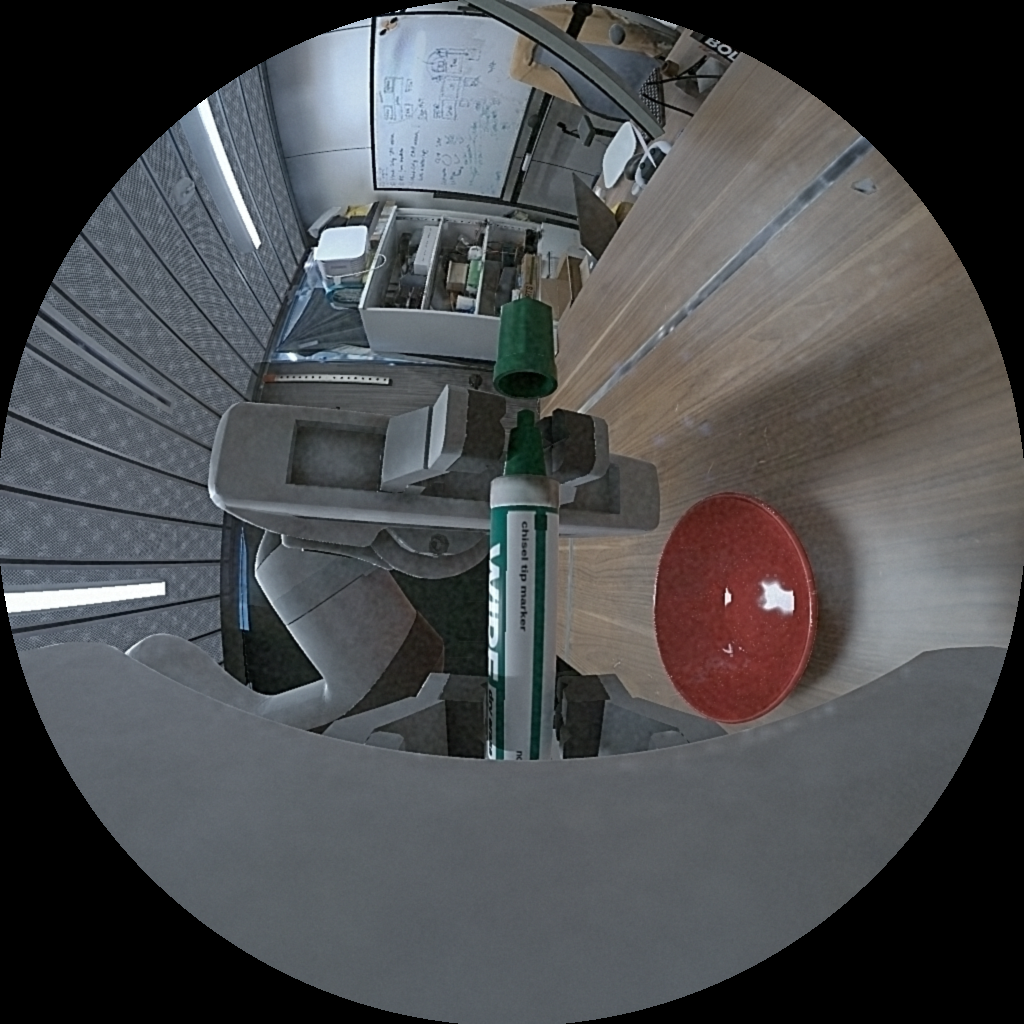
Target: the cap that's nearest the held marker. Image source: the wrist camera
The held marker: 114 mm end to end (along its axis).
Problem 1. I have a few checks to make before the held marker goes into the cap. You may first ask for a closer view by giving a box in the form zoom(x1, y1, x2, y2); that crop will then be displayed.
zoom(420, 330, 650, 560)
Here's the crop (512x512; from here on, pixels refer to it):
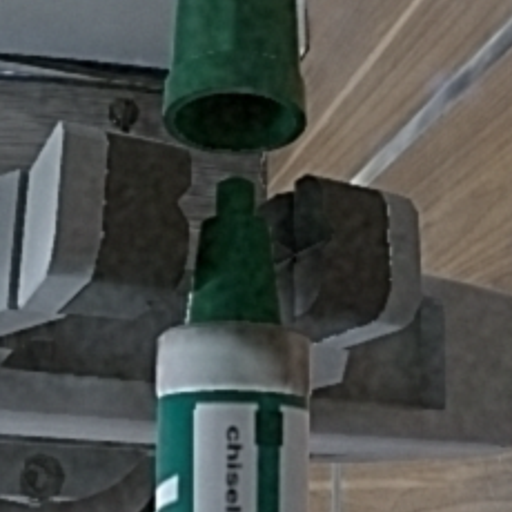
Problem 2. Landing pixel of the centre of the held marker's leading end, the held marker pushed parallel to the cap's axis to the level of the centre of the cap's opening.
(236, 114)
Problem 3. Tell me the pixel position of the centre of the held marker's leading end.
(235, 170)
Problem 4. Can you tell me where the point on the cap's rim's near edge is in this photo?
(235, 92)
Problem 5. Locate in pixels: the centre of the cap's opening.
(234, 123)
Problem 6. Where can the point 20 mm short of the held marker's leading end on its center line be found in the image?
(234, 337)
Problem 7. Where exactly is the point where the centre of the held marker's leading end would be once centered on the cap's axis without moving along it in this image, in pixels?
(233, 178)
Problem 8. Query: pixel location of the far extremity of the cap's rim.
(234, 150)
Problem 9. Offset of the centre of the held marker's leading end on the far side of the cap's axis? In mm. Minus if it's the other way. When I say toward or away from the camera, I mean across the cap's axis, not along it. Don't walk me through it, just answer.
-2.3
